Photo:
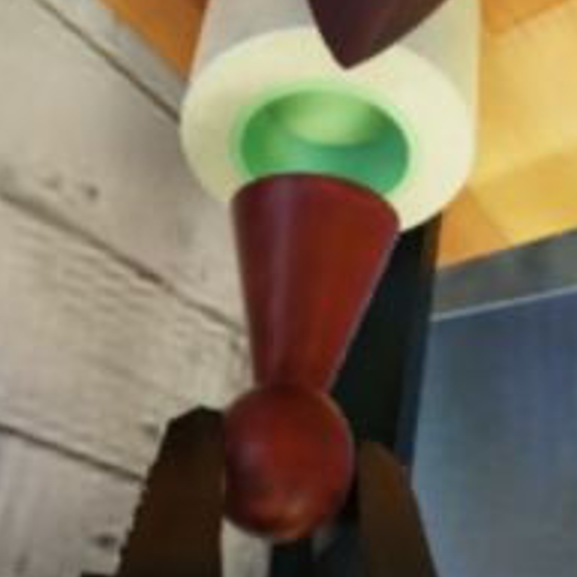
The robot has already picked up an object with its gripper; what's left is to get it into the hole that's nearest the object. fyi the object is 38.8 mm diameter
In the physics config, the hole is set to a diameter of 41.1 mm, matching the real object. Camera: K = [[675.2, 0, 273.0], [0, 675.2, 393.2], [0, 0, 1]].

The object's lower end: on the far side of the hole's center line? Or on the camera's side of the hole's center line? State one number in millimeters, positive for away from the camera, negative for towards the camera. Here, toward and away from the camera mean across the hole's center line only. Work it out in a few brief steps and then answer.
Leading end at (314, 217), hole at (323, 157)
Gap along the axis ≈ 21.2 mm
Pushed straight in, it lands at (324, 144)
Its miss has a component of 12.7 px towards the camera
Scale that way ≈ 2.97 px/mm
Offset = 12.7 / 2.97 = 4.3 mm
Answer: -4.3
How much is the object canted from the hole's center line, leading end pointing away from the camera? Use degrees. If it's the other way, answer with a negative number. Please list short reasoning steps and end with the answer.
If it were straight, the object would be seen about 53° from end-on
It's seen about 63° from end-on
Its back end leans 63 - 53 = 10° away from the camera, so its leading end points towards the camera
Answer: -10
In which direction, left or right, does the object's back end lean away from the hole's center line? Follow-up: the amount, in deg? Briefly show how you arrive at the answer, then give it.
Leading end at (314, 217)
50 mm back along its center line: (283, 434)
If it were straight, that would be at (285, 424)
The difference has a component of 0.9 px left
At about 4.9 px/mm, that's 0.9 / 4.9 = 0.2 mm
Its back end leans asin(0.2 / 50) = 0° that way
Answer: 0°
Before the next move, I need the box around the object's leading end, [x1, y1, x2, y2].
[230, 169, 400, 255]
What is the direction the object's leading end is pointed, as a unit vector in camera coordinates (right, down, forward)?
[0.14, -0.97, 0.22]
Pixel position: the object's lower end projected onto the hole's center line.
(313, 229)
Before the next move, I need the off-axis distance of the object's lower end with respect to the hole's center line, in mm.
4.3
